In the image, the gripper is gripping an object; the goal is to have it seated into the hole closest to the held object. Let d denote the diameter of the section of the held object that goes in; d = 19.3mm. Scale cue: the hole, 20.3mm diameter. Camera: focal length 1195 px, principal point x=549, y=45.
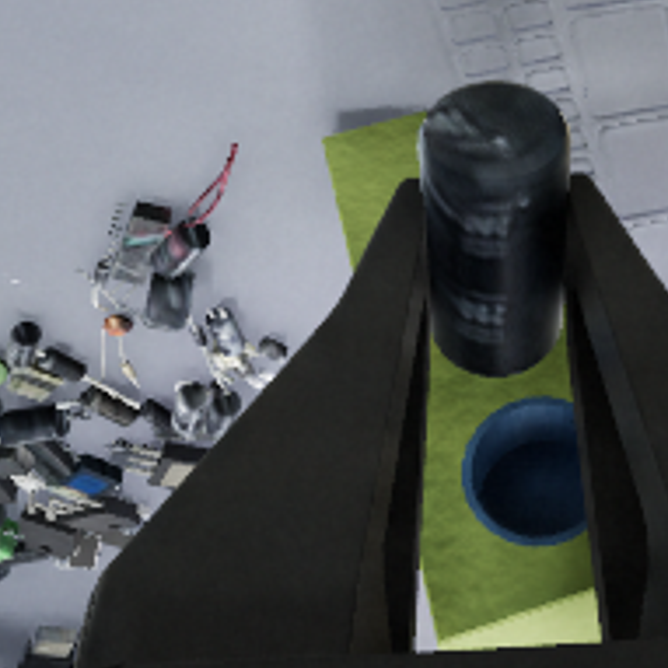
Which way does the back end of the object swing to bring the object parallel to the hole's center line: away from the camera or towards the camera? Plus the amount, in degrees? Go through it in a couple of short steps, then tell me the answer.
If it were straight, the object would be seen about 32° from end-on
It's seen about 37° from end-on
Its back end leans 37 - 32 = 5° away from the camera, so its leading end points towards the camera
So: 5° towards
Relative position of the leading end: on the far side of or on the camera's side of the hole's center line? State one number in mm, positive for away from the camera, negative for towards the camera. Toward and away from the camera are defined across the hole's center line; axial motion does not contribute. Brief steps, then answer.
Leading end at x=496, y=328, hole at x=539, y=468
Gap along the axis ≈ 15.7 mm
Pushed straight in, it lands at x=504, y=383
Its miss has a component of 88.6 px away from the camera
Scale that way ≈ 6.14 px/mm
Offset = 88.6 / 6.14 = 14.4 mm
So: 14.4
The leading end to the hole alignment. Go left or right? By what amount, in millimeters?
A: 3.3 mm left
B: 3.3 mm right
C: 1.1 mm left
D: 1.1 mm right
B
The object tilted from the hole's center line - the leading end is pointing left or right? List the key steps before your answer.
Leading end at x=496, y=328
30 mm back along its center line: x=493, y=184
If it were straight, that would be at x=476, y=200
The difference has a component of 19.7 px right
At about 7.79 px/mm, that's 19.7 / 7.79 = 2.5 mm
Its back end leans asin(2.5 / 30) = 5° that way, so its leading end points left
So: Left
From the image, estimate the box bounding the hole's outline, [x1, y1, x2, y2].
[470, 404, 608, 537]
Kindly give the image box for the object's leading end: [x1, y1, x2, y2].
[432, 278, 559, 383]
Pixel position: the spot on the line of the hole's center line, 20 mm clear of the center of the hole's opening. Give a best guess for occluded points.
x=530, y=399
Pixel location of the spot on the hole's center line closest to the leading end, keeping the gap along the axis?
x=532, y=415
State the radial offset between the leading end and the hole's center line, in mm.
14.8
